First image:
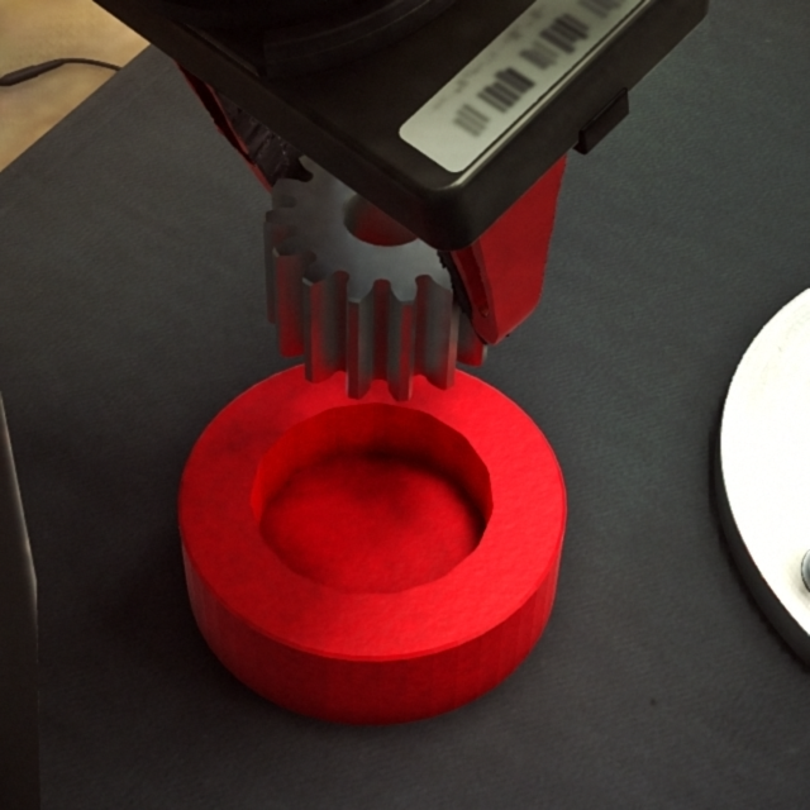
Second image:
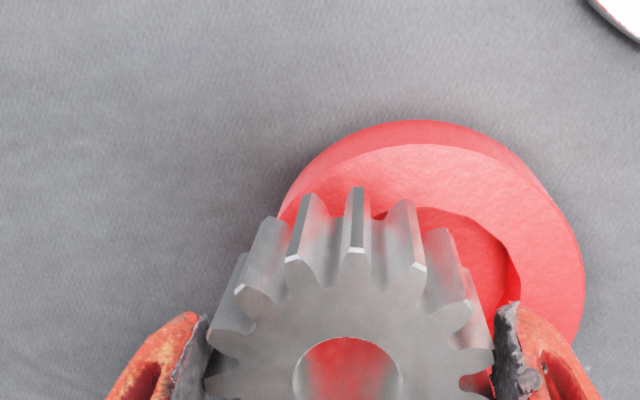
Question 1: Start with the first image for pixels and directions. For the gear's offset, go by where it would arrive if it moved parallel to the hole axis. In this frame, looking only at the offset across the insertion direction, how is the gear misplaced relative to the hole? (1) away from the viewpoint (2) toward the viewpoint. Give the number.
1
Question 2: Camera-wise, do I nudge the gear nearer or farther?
nearer
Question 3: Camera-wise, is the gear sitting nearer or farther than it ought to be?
farther
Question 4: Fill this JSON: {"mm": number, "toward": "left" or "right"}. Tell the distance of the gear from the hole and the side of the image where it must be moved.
{"mm": 1.9, "toward": "left"}
